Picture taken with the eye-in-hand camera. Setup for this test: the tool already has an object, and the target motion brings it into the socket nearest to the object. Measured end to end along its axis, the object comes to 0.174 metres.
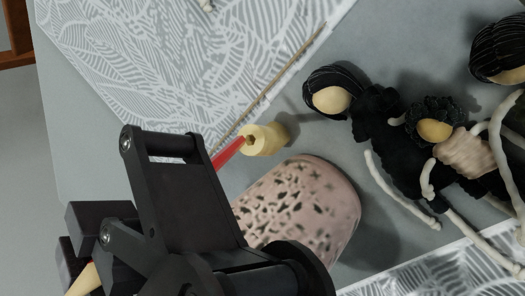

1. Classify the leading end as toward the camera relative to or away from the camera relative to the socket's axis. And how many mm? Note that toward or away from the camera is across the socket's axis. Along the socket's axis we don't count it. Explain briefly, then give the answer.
Leading end at [241, 139], socket at [250, 139]
Gap along the axis ≈ 10.0 mm
Pushed straight in, it lands at [247, 140]
Its miss has a component of 2.2 px away from the camera
Scale that way ≈ 1.28 px/mm
Offset = 2.2 / 1.28 = 1.7 mm
So: away, 1.7 mm
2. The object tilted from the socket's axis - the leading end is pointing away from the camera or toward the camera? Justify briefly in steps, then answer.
Leading end at [241, 139]
50 mm back along its center line: [218, 160]
If it were straight, that would be at [198, 136]
The difference has a component of 18.8 px toward the camera
At about 1.54 px/mm, that's 18.8 / 1.54 = 12.2 mm
Its tail end leans asin(12.2 / 50) = 14° that way, so its leading end points away from the camera
So: away
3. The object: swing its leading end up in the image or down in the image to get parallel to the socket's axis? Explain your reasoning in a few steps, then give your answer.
Leading end at [241, 139]
50 mm back along its center line: [218, 160]
If it were straight, that would be at [198, 136]
The difference has a component of 22.7 px down in the image
At about 1.82 px/mm, that's 22.7 / 1.82 = 12.5 mm
Its tail end leans asin(12.5 / 50) = 14° that way, so its leading end points up in the image
So: down
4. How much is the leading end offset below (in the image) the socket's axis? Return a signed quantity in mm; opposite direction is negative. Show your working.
Leading end at [241, 139], socket at [250, 139]
Gap along the axis ≈ 10.0 mm
Pushed straight in, it lands at [247, 140]
Its miss has a component of 0.8 px down in the image
Scale that way ≈ 1.44 px/mm
Offset = 0.8 / 1.44 = 0.6 mm
So: 0.6
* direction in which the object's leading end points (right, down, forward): [0.19, -0.25, 0.95]
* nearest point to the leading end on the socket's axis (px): [243, 139]
